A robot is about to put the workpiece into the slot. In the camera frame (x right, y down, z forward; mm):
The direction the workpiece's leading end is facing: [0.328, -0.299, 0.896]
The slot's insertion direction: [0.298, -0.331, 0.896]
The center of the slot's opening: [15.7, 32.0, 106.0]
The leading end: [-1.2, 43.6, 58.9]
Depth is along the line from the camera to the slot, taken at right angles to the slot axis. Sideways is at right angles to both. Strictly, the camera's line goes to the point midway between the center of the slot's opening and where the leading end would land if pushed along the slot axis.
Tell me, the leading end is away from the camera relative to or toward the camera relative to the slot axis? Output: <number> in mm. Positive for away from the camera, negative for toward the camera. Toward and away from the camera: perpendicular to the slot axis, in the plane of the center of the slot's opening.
-5
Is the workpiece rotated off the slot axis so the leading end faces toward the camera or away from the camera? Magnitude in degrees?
away, 1.4°
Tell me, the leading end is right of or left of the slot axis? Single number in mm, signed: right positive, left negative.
-3
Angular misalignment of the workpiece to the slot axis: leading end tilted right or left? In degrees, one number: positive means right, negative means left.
2.1
